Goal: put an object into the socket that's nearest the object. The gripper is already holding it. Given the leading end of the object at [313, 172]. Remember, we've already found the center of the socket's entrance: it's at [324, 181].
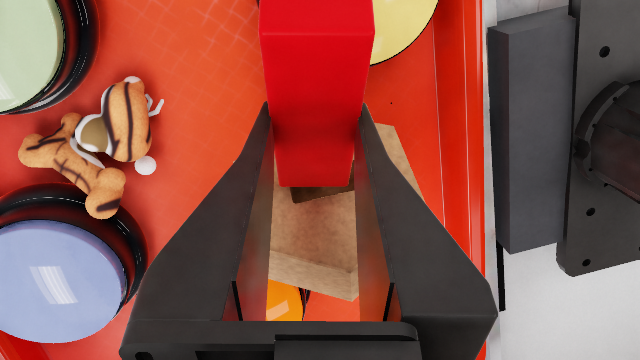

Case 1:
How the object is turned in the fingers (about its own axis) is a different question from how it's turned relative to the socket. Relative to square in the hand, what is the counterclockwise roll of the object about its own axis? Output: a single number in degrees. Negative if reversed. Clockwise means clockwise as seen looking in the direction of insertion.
1

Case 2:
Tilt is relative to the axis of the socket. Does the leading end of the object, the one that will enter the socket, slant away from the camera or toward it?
away

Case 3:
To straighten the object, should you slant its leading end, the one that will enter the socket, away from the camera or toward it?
toward

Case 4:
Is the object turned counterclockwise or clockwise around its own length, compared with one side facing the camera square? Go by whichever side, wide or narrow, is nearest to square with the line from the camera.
counterclockwise

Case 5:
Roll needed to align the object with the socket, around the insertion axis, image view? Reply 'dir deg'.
ccw 12

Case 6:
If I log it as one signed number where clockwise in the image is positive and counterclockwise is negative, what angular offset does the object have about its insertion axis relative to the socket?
12°

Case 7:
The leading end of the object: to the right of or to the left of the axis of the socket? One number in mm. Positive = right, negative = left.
-4.2

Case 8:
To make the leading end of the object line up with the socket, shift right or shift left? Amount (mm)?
4.2 mm right

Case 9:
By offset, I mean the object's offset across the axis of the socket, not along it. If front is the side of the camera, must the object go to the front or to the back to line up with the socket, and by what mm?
To the front, 1.1 mm.

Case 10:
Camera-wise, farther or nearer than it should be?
Farther
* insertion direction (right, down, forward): [0.08, 0.56, 0.82]

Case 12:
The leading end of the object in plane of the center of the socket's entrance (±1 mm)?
no
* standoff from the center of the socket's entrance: 5.6 mm
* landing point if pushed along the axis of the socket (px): [314, 180]
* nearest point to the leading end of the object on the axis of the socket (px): [323, 173]
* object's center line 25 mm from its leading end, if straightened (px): [307, 134]
